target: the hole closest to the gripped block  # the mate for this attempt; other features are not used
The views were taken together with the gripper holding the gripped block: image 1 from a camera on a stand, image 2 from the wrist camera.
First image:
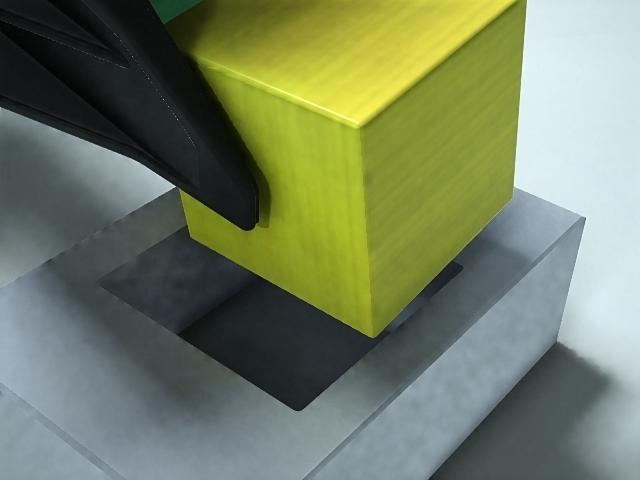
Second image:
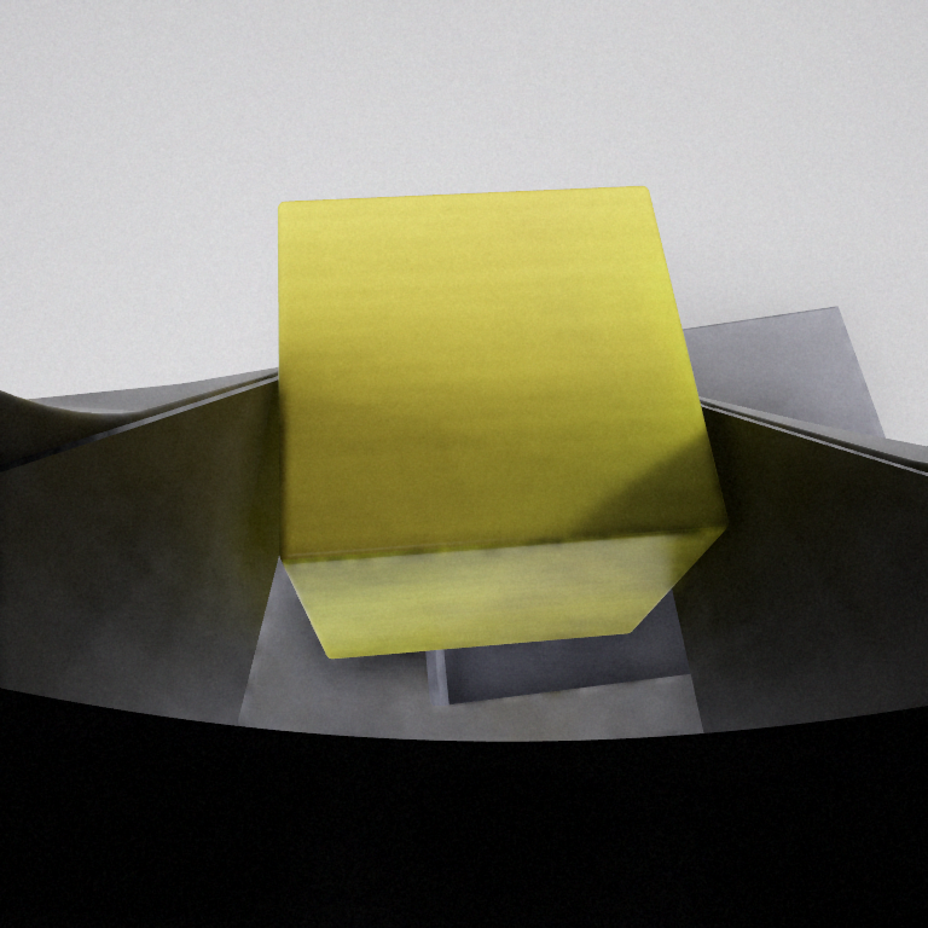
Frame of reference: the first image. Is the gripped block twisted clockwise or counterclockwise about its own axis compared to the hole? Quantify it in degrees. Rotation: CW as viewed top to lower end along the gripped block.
Clockwise, 0.6 degrees
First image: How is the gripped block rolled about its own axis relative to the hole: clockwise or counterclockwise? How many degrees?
Clockwise, 0.6 degrees
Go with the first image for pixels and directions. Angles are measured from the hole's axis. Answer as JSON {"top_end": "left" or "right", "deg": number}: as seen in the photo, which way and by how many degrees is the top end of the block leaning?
{"top_end": "left", "deg": 6.2}
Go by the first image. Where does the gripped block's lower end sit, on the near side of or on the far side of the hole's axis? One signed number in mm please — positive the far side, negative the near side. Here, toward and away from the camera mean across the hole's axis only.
11
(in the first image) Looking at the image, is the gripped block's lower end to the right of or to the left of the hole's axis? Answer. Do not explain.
Right
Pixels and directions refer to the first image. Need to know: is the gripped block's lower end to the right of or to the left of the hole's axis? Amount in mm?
Right, 14 mm
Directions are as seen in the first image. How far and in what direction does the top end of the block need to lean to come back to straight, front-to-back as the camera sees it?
5.9° away from the camera
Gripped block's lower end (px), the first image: (352, 218)
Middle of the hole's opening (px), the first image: (283, 274)
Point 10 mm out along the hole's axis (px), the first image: (283, 236)
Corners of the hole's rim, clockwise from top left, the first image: (93, 282), (272, 172), (465, 267), (298, 413)
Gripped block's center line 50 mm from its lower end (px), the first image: (335, 12)
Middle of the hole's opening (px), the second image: (570, 529)
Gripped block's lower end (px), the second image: (467, 504)
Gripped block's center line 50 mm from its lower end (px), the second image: (486, 349)
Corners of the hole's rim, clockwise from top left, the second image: (405, 416), (691, 374), (766, 664), (430, 707)
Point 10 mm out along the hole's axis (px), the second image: (570, 508)
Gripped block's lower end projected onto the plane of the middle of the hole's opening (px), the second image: (471, 519)
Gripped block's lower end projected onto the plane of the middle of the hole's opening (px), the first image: (350, 245)
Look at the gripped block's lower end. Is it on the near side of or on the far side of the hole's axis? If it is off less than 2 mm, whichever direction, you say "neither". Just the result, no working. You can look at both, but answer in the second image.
Far side
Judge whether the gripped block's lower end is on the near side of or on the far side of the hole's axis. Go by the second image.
Far side
